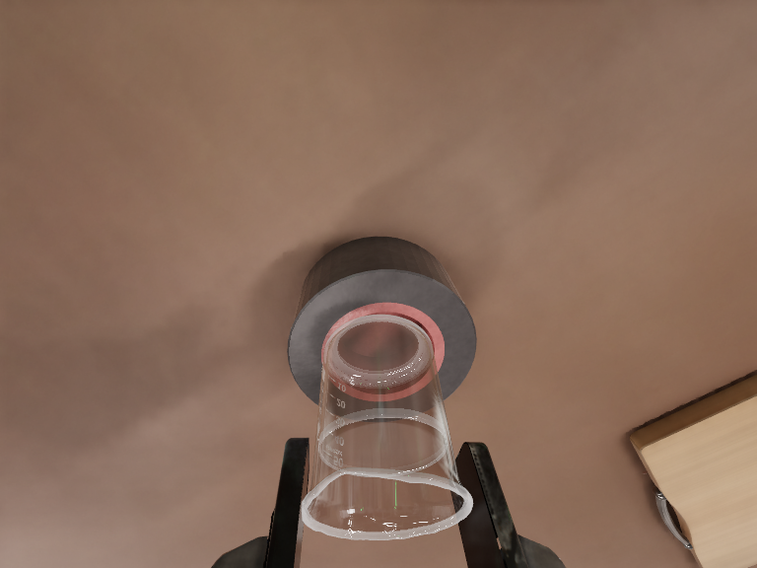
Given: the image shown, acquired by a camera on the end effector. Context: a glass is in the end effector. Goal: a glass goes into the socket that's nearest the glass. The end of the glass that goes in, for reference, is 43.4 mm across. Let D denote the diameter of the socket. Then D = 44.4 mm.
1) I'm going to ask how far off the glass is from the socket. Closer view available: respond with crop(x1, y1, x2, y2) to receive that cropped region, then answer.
crop(200, 210, 540, 550)
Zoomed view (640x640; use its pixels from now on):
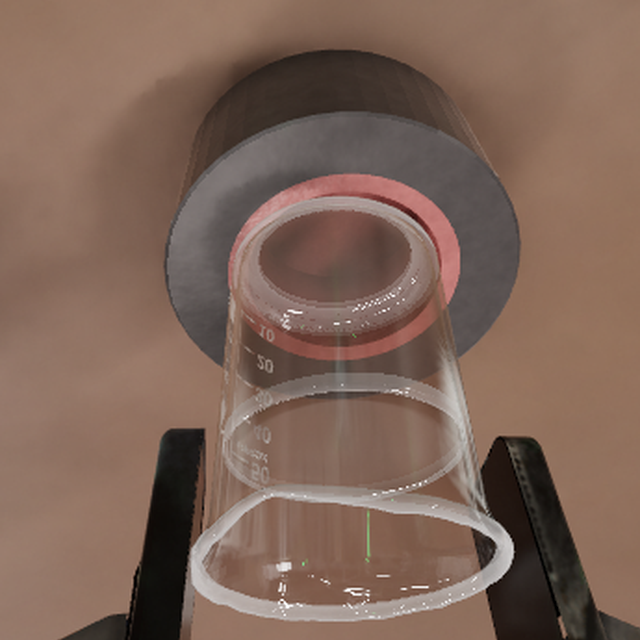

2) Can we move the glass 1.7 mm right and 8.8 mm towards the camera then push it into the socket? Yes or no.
No. That move goes the wrong way. Tilt the glass's back end 3.2° right and 13.1° towards the camera, pivoting on its leading end. Shift the glass 1.7 mm right and 8.8 mm away from the camera. Then guide it straight in.
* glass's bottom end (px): [335, 256]
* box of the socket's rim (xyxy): [247, 191, 440, 347]
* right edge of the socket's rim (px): [441, 262]
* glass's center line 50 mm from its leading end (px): [347, 499]
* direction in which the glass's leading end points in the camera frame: [-0.04, -0.65, 0.76]
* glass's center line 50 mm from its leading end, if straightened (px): [359, 458]
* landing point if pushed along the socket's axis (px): [333, 244]
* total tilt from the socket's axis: 13.5°
